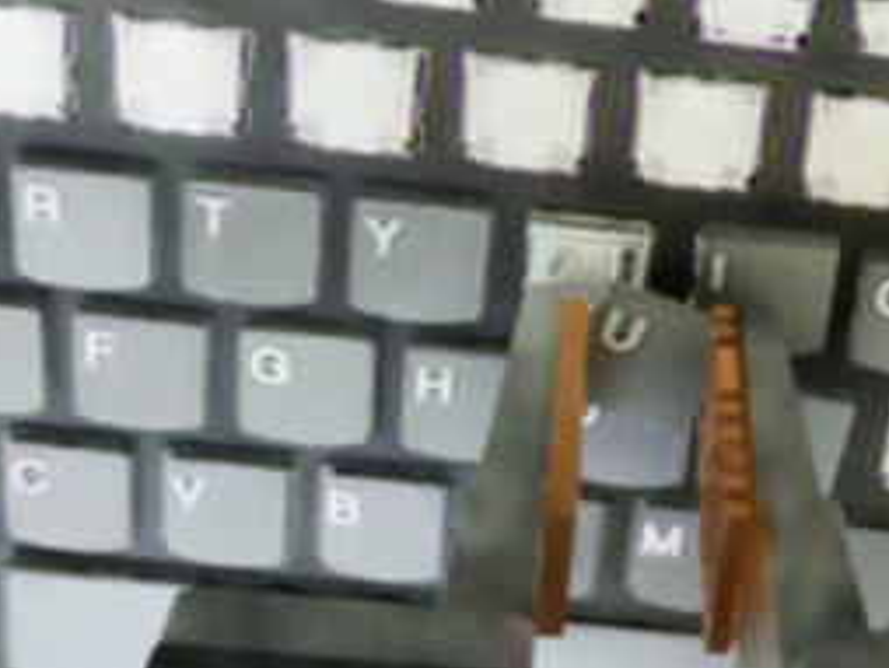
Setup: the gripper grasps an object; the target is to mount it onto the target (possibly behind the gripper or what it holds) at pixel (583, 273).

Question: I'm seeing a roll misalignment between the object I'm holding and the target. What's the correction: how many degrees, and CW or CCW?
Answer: 18° CCW

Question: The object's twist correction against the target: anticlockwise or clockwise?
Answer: The twist correction is anticlockwise.

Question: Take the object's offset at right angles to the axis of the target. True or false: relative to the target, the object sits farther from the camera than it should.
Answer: True

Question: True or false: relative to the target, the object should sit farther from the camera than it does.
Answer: False

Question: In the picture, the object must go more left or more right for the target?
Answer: More left

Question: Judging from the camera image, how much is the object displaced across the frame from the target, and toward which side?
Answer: 7.5 mm toward the right

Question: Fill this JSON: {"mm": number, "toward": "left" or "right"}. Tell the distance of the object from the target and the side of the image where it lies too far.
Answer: {"mm": 7.5, "toward": "right"}

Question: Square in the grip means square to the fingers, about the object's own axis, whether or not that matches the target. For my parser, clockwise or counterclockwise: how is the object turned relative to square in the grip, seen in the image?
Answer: clockwise
